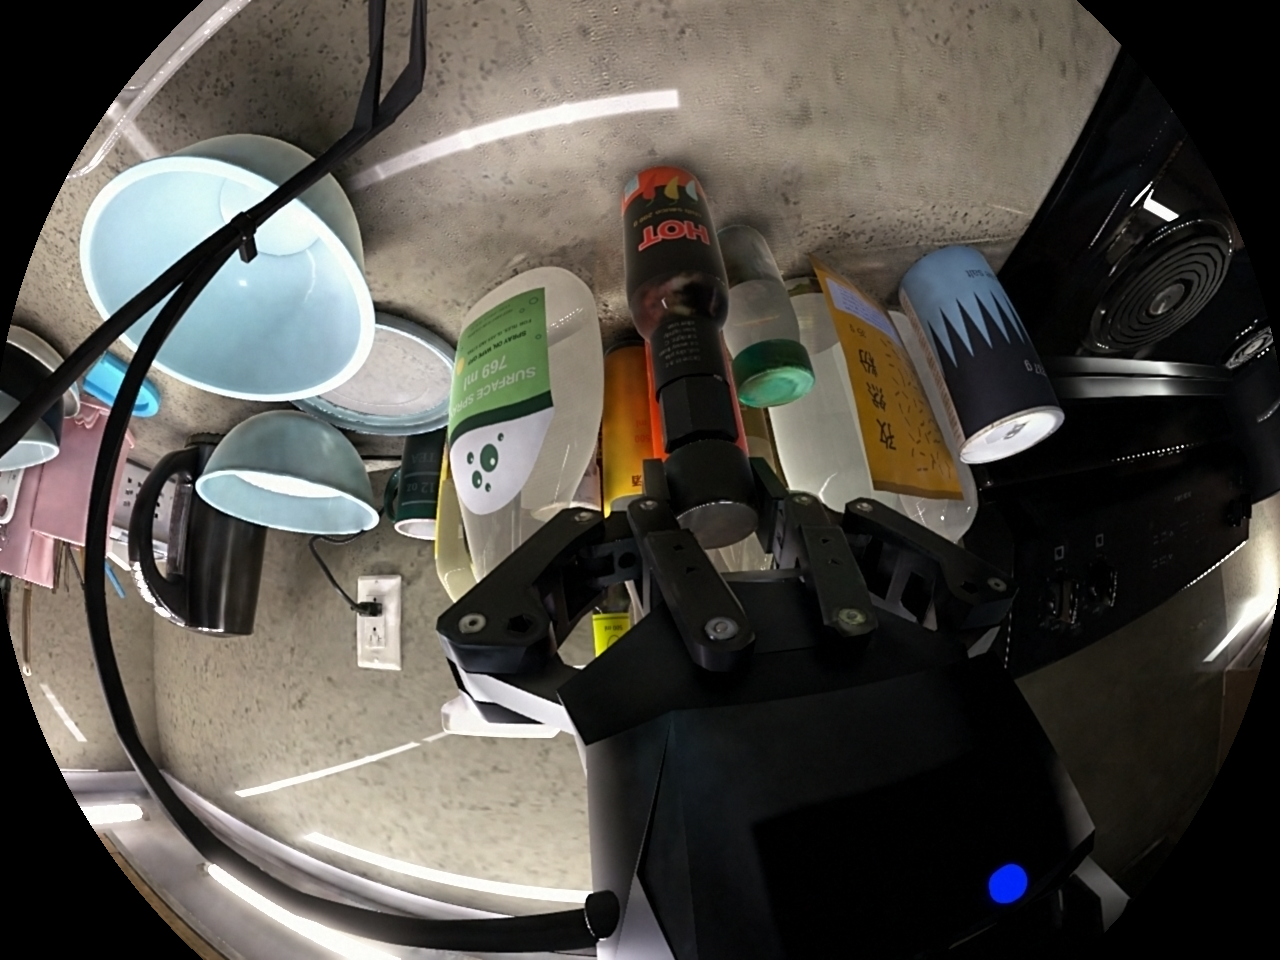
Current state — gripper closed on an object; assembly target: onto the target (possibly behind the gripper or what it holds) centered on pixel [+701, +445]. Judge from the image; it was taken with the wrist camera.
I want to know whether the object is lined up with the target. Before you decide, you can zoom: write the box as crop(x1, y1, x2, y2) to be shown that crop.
crop(620, 380, 810, 570)
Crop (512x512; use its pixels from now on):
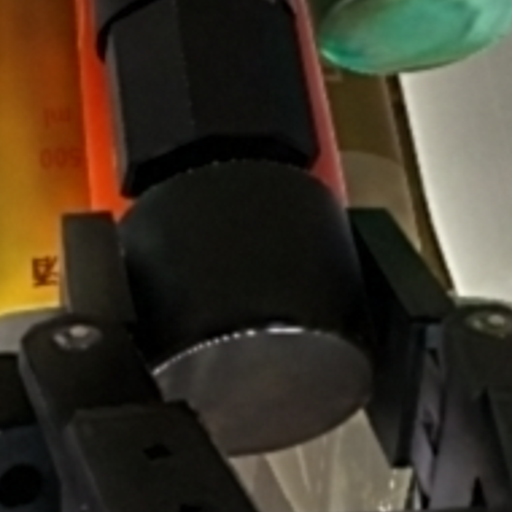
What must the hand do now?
Tilt the object's back end 2 degrees to the left and 18 degrees away from the viewer, pivoting on its leading end. Shift the object 3.8 mm toward the viewer. Then slide it straight on.
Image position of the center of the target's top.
[218, 175]
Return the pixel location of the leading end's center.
[227, 242]
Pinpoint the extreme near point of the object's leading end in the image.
[214, 161]
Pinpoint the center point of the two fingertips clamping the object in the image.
[220, 267]
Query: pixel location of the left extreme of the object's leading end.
[106, 262]
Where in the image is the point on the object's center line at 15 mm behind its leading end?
[243, 330]
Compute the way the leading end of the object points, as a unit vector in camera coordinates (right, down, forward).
[-0.06, -0.79, 0.61]
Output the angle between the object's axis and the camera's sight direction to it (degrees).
52
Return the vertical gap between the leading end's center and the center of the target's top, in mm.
8.7
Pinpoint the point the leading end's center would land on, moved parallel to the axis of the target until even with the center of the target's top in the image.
[219, 185]
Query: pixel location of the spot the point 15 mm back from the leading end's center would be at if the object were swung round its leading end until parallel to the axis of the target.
[241, 345]
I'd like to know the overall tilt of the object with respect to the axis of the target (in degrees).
18
